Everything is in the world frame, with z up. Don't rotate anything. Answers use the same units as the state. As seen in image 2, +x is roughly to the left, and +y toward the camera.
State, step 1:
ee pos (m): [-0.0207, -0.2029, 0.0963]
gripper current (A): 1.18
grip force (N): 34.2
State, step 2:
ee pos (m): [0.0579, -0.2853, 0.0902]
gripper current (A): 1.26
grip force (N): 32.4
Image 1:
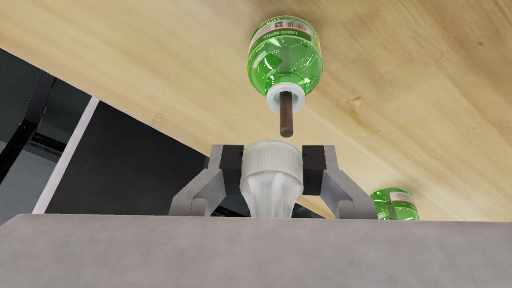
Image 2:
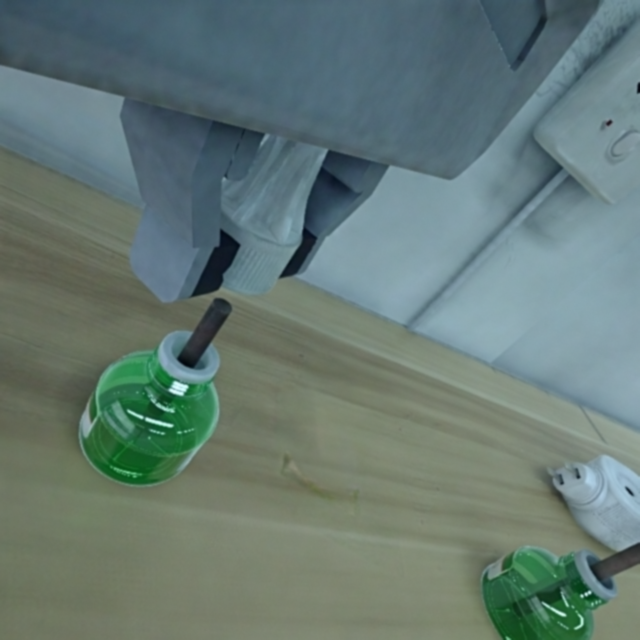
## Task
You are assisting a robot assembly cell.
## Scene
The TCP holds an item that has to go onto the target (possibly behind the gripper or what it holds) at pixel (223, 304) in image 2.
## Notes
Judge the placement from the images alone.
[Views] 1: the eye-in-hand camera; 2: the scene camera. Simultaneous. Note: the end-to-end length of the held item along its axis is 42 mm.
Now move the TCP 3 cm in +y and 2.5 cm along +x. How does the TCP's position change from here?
[0.0250, 0.0300, 0.0000]
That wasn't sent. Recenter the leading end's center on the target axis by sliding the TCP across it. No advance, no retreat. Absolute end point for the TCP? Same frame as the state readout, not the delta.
[0.0523, -0.2904, 0.0902]
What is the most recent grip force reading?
32.4 N
